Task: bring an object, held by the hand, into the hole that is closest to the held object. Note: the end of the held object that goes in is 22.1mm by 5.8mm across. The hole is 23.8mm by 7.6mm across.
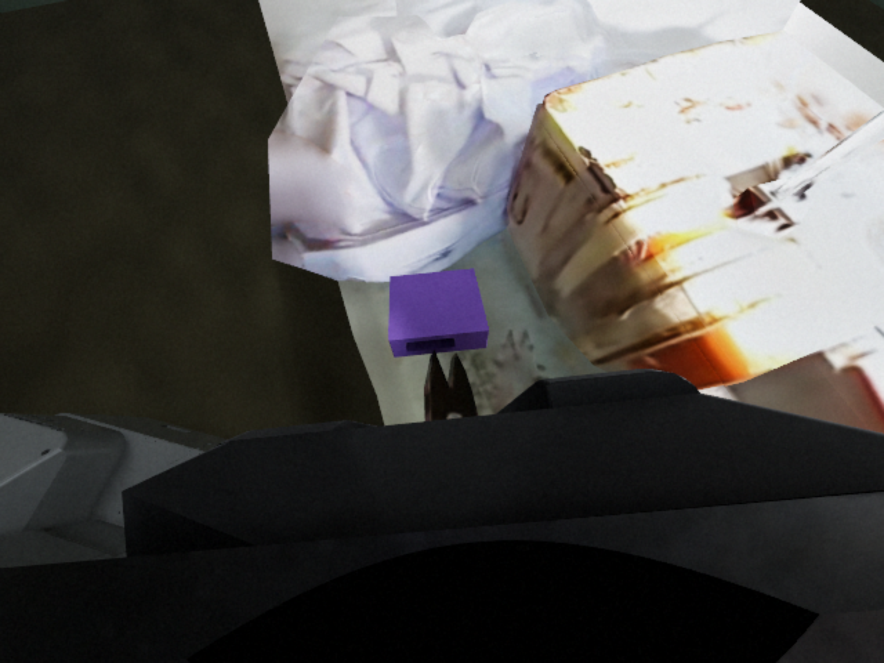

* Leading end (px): (443, 353)
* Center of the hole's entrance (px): (430, 344)
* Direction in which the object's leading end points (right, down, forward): [-0.10, -0.78, 0.62]
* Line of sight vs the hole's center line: 55 deg
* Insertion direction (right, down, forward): [-0.09, -0.78, 0.61]
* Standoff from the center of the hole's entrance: 4 mm
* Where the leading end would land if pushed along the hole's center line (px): (442, 347)
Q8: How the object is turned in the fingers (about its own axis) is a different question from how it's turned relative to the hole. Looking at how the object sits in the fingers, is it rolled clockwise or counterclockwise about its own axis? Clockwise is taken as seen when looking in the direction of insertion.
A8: Clockwise
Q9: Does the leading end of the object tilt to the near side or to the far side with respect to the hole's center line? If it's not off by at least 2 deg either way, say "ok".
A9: ok
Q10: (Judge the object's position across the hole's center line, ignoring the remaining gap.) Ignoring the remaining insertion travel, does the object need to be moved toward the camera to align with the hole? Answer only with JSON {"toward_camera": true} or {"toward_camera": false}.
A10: {"toward_camera": true}
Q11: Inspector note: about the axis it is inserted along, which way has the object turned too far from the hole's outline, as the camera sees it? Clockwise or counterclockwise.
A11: clockwise
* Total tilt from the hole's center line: 0 deg
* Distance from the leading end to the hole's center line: 7 mm
